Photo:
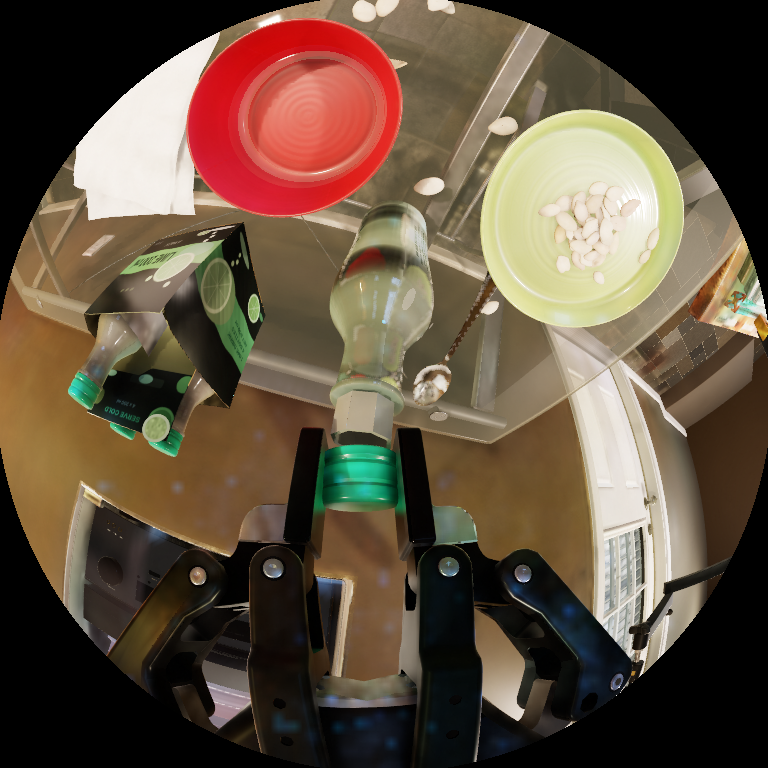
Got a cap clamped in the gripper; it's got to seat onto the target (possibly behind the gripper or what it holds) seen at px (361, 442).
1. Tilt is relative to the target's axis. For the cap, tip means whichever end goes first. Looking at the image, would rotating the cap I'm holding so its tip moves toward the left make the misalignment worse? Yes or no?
Yes

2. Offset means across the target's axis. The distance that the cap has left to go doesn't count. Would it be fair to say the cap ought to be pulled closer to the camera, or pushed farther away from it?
pulled

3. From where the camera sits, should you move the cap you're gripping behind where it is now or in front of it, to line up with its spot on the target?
In front

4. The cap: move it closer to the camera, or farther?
Closer
